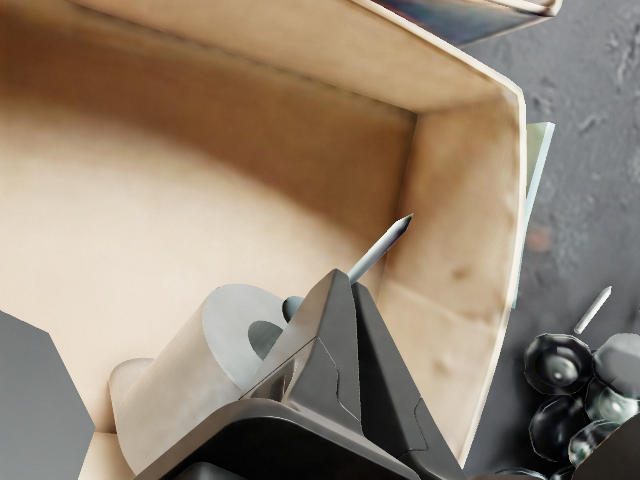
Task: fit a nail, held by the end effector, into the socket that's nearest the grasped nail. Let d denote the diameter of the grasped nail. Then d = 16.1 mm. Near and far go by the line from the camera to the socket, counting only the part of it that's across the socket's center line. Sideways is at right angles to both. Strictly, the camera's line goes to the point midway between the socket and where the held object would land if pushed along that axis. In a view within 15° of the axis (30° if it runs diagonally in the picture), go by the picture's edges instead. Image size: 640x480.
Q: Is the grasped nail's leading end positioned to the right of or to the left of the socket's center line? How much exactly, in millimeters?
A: right, 1.7 mm
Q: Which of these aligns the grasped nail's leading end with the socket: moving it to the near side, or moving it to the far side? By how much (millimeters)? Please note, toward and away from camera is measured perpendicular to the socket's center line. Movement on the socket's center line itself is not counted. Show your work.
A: Leading end at (305,324), socket at (275,346)
Gap along the axis ≈ 11.1 mm
Pushed straight in, it lands at (279,351)
Its miss has a component of 0.5 px to the near side
Scale that way ≈ 2.14 px/mm
Offset = 0.5 / 2.14 = 0.2 mm
So: far side, 0.2 mm
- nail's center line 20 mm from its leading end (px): (354,272)
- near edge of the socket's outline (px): (261,360)
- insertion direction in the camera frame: [-0.61, 0.68, 0.41]
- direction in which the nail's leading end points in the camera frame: [-0.61, 0.68, 0.40]
